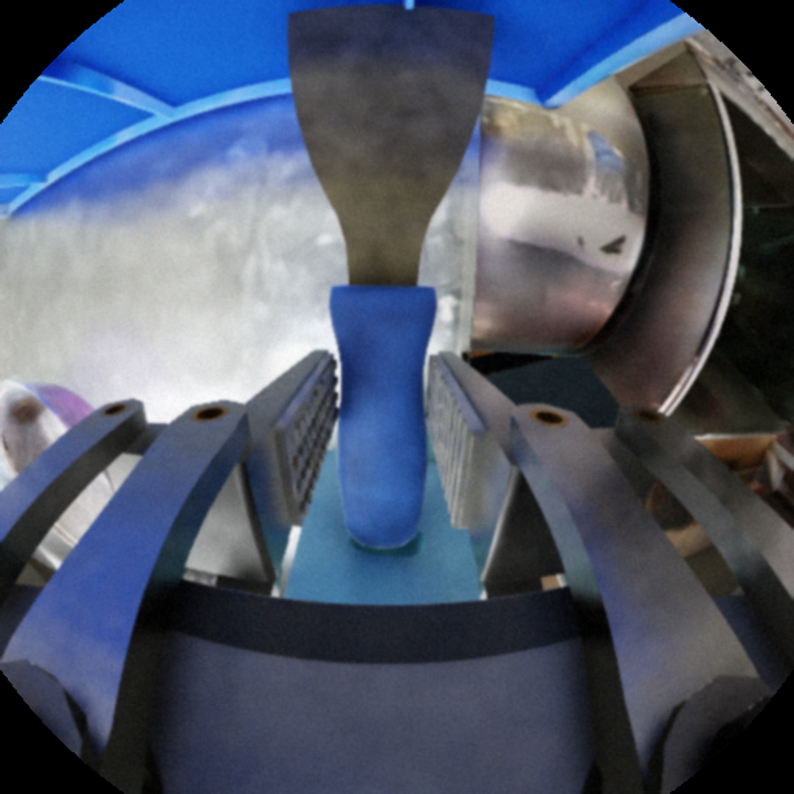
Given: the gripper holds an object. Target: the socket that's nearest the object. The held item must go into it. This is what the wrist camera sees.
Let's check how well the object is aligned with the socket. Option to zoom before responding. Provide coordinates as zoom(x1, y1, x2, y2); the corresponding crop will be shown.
zoom(200, 260, 620, 680)
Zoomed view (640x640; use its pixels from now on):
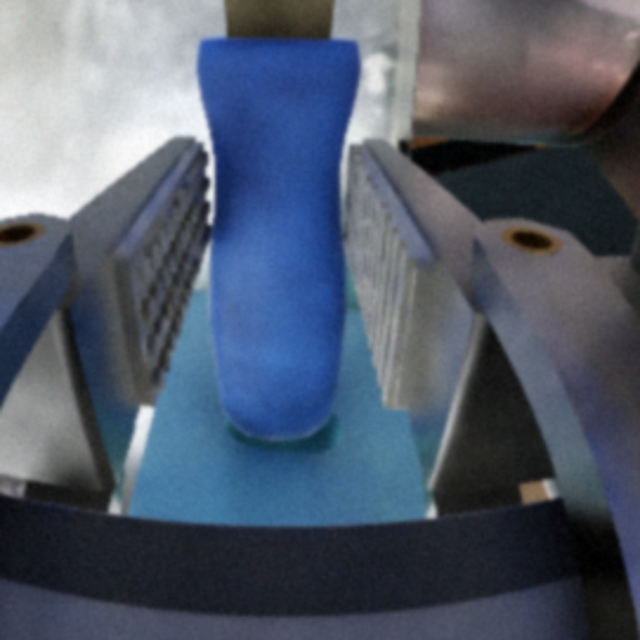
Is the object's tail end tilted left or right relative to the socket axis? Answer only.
left
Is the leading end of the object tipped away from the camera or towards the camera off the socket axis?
away
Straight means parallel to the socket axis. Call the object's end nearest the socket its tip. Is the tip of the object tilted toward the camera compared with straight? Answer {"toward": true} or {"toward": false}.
{"toward": false}
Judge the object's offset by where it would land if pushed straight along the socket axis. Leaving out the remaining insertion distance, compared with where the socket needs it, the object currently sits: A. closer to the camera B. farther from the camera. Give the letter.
A
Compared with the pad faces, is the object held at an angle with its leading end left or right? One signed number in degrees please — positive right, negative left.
0
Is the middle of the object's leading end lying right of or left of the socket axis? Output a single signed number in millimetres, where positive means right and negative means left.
-2
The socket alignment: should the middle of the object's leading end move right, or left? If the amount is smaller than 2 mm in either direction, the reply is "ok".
ok
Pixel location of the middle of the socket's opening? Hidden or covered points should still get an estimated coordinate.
(284, 424)
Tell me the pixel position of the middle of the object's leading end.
(278, 429)
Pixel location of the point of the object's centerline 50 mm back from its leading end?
(277, 289)
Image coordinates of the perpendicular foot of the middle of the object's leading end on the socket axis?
(285, 421)
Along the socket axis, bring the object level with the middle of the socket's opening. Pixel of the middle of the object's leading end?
(277, 433)
